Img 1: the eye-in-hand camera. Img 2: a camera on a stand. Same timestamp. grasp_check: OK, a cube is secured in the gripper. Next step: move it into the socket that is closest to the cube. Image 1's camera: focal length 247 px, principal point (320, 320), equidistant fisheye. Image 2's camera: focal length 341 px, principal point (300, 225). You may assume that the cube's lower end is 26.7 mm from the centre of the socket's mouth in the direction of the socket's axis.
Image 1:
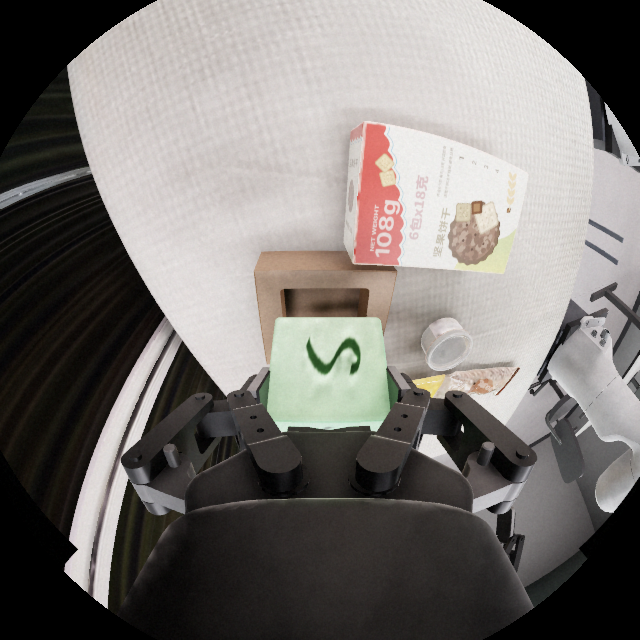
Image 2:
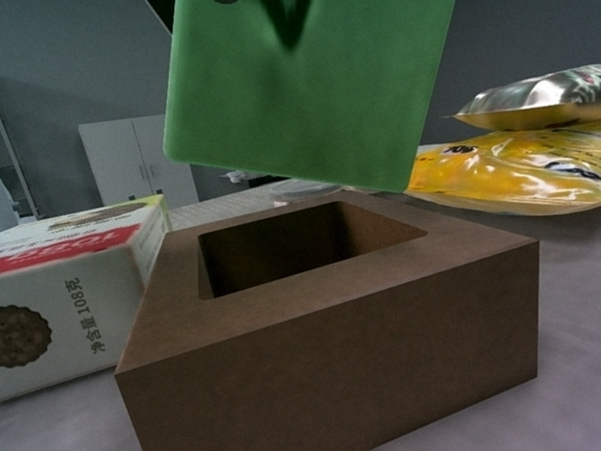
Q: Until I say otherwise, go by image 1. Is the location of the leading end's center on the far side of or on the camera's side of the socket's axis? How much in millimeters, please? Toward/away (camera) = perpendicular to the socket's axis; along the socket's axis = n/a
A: 3.1 mm to the camera's side
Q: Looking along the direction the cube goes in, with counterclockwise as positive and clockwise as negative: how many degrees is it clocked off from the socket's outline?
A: 3°
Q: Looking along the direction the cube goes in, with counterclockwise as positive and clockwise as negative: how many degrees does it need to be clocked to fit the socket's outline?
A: -3°
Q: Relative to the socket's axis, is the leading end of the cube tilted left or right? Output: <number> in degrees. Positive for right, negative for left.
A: 6
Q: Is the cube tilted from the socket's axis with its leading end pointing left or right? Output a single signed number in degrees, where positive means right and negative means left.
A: 6
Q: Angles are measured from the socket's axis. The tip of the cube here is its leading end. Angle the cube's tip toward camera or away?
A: away
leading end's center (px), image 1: (328, 341)
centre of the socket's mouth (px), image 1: (325, 323)
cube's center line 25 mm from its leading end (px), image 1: (328, 371)
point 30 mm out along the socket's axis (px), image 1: (328, 347)
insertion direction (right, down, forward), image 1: [-0.07, -0.59, 0.80]
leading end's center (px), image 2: (270, 165)
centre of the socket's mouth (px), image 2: (292, 234)
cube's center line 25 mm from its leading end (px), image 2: (282, 91)
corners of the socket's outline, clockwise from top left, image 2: (197, 234), (340, 200), (436, 234), (198, 302)
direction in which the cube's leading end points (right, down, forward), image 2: [-0.18, 0.96, 0.23]
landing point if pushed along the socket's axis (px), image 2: (284, 236)
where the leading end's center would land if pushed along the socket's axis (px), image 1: (325, 320)
